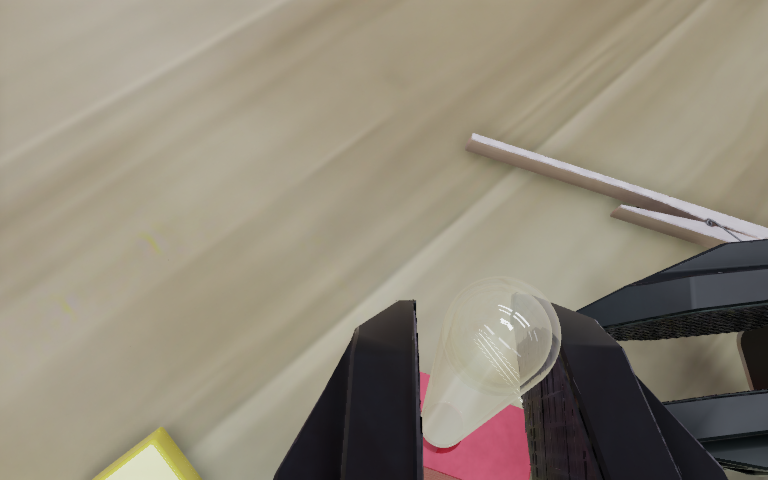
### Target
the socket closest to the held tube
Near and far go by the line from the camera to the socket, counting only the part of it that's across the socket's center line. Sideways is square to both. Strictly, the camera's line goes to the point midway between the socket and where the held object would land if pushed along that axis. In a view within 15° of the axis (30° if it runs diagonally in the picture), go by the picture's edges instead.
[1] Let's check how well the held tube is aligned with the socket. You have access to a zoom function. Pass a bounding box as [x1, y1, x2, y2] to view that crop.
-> [390, 320, 550, 480]
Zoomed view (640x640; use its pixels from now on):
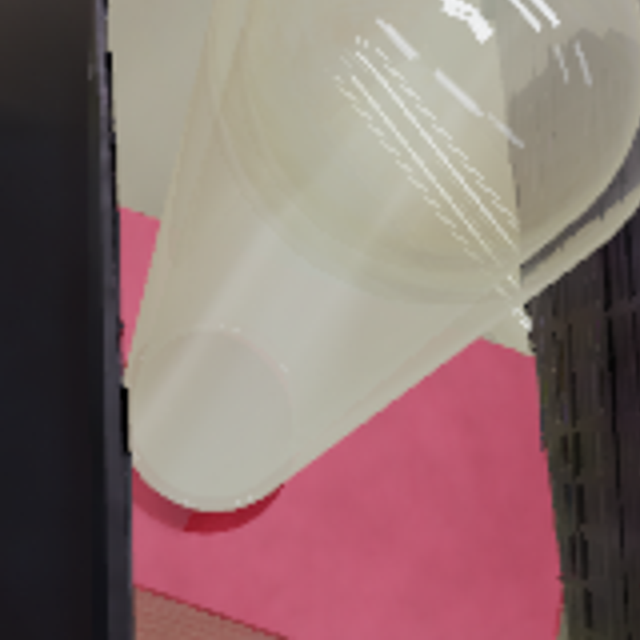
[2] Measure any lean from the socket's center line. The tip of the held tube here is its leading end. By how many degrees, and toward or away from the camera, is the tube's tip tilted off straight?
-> 14 degrees, away from the camera.
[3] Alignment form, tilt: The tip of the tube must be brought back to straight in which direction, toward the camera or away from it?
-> The tip must be brought back 14° toward the camera.
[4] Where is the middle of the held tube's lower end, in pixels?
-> (211, 413)
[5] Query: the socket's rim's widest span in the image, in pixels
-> 208 px
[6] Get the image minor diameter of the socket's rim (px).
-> 189 px
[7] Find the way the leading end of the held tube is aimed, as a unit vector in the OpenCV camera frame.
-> [0.04, 0.33, 0.94]
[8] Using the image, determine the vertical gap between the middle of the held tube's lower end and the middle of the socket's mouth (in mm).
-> 4.4 mm
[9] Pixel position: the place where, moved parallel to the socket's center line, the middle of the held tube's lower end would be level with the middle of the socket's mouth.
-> (196, 421)
